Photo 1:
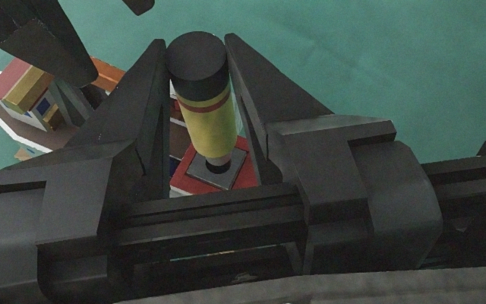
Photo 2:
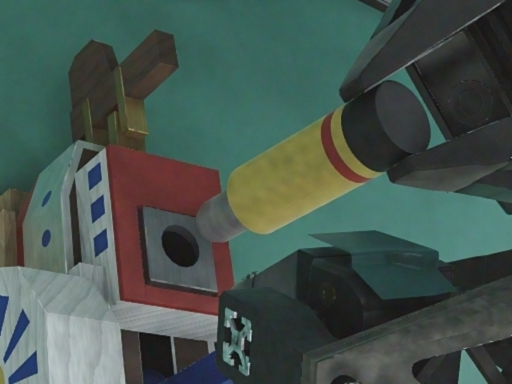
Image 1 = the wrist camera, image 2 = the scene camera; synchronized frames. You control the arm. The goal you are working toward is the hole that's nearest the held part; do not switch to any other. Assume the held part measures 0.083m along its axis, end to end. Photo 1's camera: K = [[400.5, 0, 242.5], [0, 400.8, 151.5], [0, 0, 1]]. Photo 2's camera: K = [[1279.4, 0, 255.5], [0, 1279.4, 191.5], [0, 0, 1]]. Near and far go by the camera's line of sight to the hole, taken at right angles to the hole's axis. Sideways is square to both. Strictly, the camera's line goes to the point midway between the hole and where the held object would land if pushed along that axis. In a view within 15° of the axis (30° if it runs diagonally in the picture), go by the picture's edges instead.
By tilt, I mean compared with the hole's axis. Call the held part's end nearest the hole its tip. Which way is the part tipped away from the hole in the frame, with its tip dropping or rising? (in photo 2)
rising
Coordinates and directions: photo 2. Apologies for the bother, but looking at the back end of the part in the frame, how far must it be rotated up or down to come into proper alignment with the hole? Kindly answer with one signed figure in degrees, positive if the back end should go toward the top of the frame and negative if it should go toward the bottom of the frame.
+5°
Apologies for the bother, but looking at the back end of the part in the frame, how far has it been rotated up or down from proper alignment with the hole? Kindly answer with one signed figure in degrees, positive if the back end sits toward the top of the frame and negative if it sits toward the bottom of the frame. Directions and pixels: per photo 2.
-5°
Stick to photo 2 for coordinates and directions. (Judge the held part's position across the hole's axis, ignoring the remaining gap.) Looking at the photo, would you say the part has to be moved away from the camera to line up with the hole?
No
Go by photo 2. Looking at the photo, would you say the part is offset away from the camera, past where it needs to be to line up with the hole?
Yes
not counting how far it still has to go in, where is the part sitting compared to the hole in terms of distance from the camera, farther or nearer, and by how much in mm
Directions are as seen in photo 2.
farther, 2.8 mm
